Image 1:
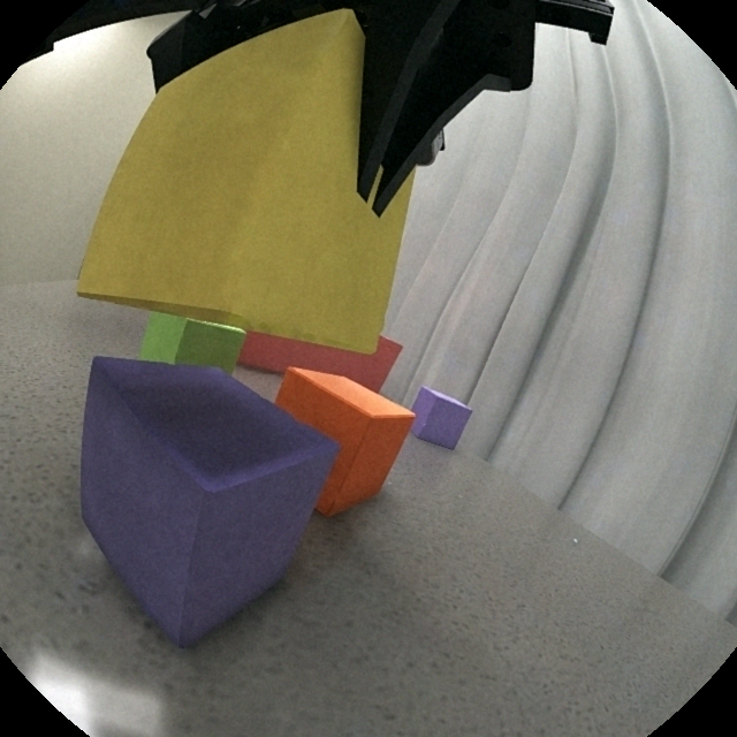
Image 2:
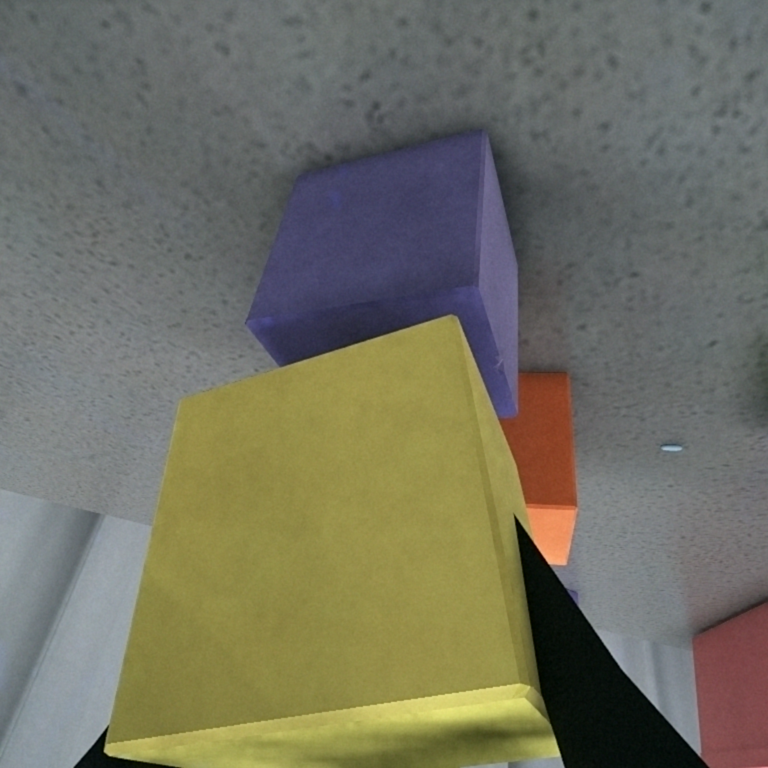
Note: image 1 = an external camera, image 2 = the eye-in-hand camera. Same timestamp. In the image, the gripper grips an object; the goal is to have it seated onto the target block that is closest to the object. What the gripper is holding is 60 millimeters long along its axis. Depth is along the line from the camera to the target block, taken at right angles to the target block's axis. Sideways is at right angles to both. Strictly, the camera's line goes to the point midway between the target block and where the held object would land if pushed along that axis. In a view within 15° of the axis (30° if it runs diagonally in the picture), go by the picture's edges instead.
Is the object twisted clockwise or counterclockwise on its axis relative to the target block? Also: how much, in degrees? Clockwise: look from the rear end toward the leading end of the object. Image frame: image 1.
counterclockwise, 1 degree
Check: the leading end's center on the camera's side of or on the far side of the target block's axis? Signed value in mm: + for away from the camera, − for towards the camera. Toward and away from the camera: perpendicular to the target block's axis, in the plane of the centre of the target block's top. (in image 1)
-4.9
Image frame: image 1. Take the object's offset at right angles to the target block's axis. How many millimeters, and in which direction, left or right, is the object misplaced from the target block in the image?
3.9 mm, left
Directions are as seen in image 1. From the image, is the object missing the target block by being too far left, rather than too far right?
Yes
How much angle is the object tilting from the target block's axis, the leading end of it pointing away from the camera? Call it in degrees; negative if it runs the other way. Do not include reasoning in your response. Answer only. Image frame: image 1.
-8
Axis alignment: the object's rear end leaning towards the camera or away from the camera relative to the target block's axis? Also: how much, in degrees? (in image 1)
away, 8 degrees
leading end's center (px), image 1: (224, 324)
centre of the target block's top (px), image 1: (214, 403)
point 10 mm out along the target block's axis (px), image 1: (226, 366)
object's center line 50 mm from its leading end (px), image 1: (281, 137)
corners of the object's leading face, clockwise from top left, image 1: (74, 295), (224, 320), (378, 356), (224, 325)
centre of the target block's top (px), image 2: (388, 374)
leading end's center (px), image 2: (364, 433)
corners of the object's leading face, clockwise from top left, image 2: (177, 396), (455, 308), (515, 462), (305, 513)
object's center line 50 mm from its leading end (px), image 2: (374, 685)
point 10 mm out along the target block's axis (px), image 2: (383, 408)
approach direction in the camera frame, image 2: [0.13, -0.81, 0.56]
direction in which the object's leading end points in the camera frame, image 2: [-0.06, -0.77, 0.64]
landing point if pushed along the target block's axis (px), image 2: (377, 359)
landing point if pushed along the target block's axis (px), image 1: (198, 405)
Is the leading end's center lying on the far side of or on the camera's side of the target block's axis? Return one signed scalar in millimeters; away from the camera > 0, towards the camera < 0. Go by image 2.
-5.3
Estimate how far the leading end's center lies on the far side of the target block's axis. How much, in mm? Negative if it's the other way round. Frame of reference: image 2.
-5.3
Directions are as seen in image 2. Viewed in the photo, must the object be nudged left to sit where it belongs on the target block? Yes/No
No
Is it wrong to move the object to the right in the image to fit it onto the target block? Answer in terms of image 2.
No
